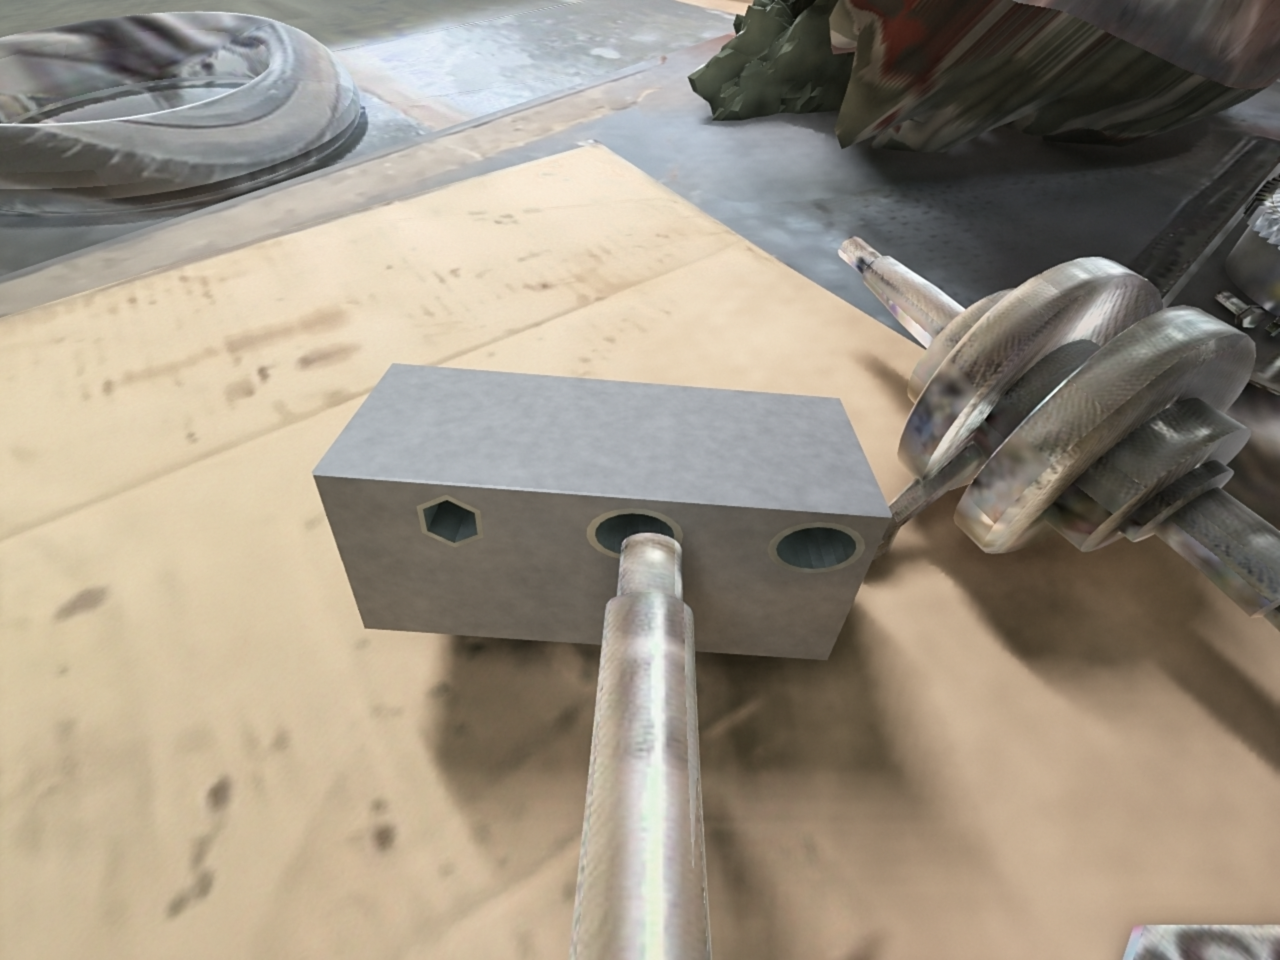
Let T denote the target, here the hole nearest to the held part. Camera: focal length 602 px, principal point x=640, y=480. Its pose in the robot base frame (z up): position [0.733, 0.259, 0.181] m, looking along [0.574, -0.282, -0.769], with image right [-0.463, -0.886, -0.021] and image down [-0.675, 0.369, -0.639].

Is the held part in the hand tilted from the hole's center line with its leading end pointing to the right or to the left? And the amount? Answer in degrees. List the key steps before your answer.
Leading end at x=651, y=547
50 mm back along its center line: x=642, y=804
If it were straight, that would be at x=646, y=798
The difference has a component of 3.6 px to the left
At about 7.02 px/mm, that's 3.6 / 7.02 = 0.5 mm
Its back end leans asin(0.5 / 50) = 1° that way, so its leading end points to the right
Answer: Right, 1 degree
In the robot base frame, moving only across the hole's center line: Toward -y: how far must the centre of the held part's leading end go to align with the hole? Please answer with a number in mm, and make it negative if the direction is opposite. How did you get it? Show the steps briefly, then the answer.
Move to the right ≈ -3.6 mm, along [-0.49, -0.87, -0.04]
Move away from the viewer ≈ 2.3 mm, along [-0.16, 0.13, -0.98]
y: -3.6 × -0.87 + 2.3 × 0.13 = 3.4 mm
Answer: -3.4
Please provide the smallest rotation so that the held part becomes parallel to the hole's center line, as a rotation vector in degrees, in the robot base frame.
[1, 2, 1]
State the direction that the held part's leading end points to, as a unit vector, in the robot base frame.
[0.86, -0.49, -0.17]
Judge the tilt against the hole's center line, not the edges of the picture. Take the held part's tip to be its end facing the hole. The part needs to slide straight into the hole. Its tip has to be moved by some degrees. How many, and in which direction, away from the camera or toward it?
2 degrees, away from the camera.
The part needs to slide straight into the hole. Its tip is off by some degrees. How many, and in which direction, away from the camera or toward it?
2 degrees, toward the camera.
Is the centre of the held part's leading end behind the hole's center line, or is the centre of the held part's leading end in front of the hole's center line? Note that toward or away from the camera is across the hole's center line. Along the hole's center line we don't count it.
In front
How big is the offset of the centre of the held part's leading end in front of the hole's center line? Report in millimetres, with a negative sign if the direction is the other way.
2.3
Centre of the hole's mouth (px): x=634, y=535
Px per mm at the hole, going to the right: 4.6
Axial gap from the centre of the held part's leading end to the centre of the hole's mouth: 5.8 mm
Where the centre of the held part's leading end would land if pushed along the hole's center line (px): x=651, y=528
